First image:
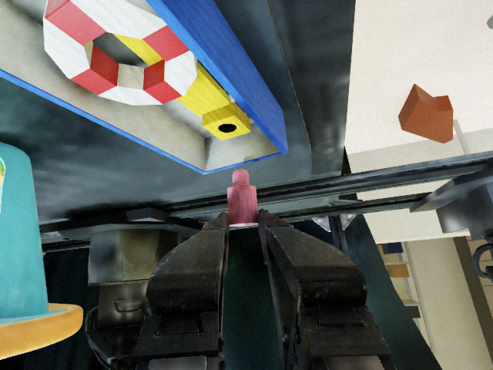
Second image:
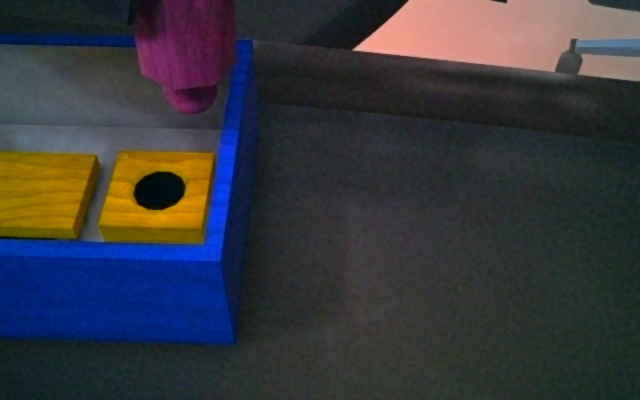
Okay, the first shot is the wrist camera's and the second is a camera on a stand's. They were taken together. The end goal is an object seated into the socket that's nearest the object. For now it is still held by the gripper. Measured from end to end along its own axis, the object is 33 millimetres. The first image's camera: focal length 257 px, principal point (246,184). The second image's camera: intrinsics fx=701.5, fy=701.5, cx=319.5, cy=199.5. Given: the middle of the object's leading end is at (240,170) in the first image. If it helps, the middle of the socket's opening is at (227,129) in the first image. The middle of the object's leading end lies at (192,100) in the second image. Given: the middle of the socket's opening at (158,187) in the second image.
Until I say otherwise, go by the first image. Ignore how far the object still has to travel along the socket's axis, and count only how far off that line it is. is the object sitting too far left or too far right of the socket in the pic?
too far right
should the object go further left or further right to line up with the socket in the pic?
further left
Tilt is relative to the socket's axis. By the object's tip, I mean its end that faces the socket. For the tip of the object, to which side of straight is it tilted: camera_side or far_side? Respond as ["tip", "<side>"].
["tip", "camera_side"]
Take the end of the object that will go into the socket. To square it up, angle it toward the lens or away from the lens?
Away from the lens
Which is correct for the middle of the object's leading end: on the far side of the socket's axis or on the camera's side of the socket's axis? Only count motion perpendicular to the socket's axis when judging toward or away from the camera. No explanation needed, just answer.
far side
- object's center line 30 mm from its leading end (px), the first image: (243,219)
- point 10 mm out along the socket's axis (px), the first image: (228,144)
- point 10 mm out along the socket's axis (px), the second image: (150,156)
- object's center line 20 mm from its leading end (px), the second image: (182,16)
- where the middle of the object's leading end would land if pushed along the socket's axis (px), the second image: (206,183)
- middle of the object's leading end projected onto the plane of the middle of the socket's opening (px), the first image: (237,135)
